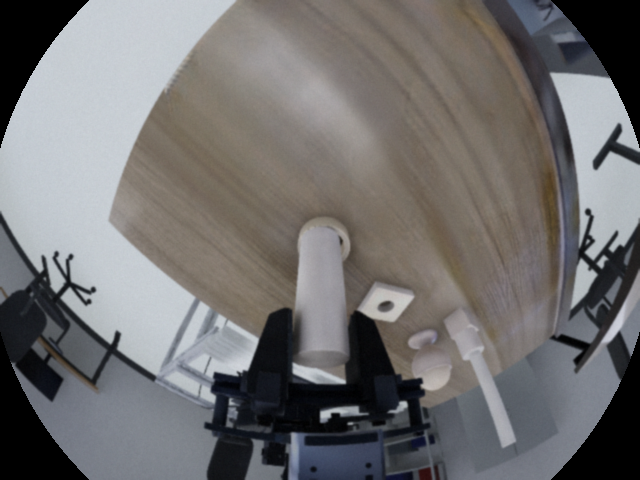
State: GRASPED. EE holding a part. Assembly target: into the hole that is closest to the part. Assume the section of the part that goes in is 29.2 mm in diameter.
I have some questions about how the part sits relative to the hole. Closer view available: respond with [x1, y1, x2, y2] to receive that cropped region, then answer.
[170, 170, 420, 420]
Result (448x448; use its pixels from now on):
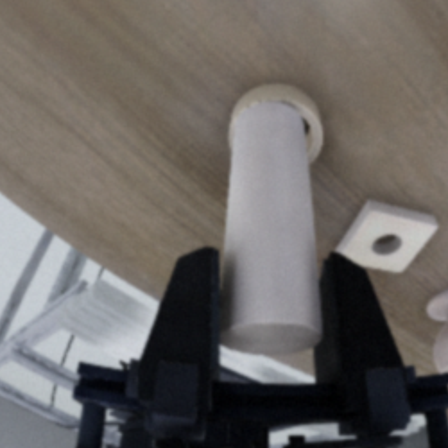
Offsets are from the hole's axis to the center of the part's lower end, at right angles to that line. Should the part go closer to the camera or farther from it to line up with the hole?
Farther
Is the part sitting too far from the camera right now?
No
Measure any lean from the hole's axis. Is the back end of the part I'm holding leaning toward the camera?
No.
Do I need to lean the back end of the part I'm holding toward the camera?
Yes.
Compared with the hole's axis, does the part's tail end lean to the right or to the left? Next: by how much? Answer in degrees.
1 deg right
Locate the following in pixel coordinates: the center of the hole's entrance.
(275, 141)
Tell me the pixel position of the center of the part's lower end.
(269, 129)
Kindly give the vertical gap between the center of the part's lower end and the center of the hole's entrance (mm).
2
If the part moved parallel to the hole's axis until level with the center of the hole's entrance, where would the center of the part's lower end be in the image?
(269, 126)
